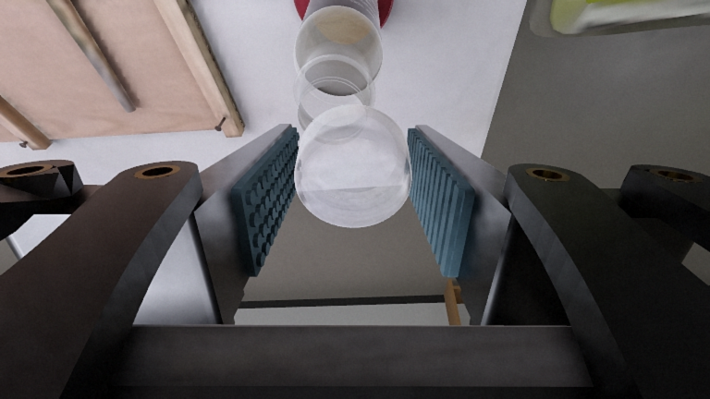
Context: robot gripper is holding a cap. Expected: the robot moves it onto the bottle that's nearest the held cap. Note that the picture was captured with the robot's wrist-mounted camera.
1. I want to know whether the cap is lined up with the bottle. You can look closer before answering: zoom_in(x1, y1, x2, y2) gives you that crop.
zoom_in(240, 0, 470, 230)
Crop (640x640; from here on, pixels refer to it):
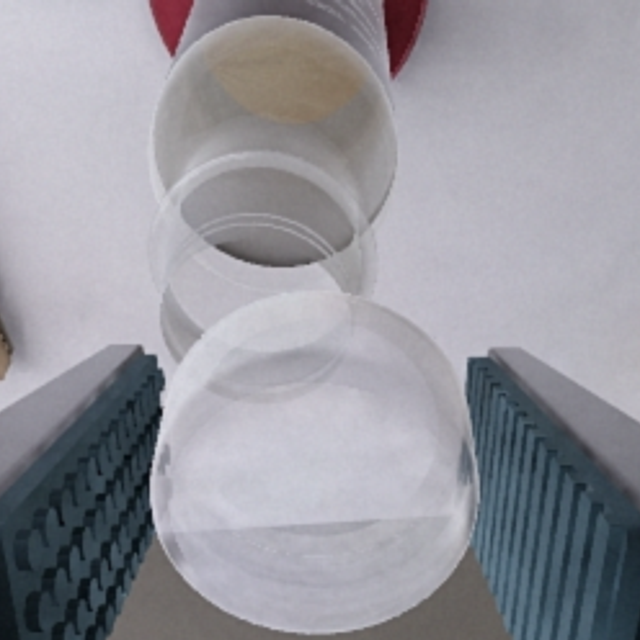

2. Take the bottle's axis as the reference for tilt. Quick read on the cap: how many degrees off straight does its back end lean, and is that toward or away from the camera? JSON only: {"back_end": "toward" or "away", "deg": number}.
{"back_end": "toward", "deg": 14}

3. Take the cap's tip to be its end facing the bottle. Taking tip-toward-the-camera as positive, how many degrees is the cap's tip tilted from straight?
-14 degrees

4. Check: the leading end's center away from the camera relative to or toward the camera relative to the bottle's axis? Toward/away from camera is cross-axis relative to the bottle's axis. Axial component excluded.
toward

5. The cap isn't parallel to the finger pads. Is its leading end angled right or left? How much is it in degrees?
right, 1 deg

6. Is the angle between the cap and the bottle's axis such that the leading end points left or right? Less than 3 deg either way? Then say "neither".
neither

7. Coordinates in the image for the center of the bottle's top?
[257, 319]

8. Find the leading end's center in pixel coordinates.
[316, 437]

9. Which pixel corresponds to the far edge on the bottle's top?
[254, 397]

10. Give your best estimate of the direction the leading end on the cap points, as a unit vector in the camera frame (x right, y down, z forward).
[0.01, -0.59, 0.80]

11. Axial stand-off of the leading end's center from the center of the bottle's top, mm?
33.4 mm

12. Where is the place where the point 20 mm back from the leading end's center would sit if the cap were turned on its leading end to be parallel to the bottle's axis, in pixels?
[313, 545]

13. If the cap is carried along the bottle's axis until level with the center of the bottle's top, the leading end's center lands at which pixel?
[320, 304]

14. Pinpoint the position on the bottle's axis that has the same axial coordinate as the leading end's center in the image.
[242, 452]

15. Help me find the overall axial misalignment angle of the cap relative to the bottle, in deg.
14 deg
